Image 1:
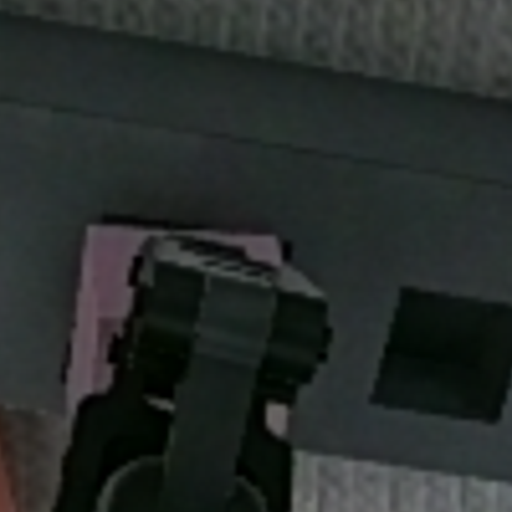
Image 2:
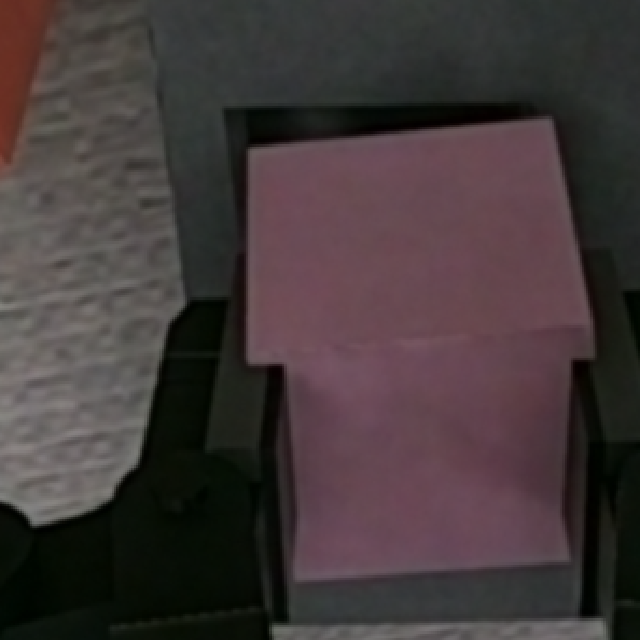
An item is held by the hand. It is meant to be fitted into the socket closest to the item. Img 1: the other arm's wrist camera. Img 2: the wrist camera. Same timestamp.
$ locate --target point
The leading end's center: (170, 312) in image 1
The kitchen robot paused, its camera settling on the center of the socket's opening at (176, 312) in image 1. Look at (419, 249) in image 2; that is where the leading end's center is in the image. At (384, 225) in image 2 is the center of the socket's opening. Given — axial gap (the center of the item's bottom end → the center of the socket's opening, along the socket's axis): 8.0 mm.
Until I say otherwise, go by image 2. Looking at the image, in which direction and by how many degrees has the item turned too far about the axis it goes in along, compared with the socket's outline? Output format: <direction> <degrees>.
counterclockwise 6
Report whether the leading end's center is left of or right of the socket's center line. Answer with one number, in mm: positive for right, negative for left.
4.3
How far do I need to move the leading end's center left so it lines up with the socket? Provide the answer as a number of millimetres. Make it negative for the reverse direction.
4.3
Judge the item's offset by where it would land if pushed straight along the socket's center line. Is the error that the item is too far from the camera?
No
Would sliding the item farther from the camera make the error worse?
No
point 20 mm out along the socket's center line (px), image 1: (185, 370)
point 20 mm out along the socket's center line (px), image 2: (385, 335)
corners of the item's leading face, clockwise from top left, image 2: (249, 147), (555, 112), (575, 342), (300, 370)
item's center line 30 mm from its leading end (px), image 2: (426, 430)
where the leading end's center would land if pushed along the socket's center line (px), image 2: (418, 207)
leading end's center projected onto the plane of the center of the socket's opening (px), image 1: (167, 290)
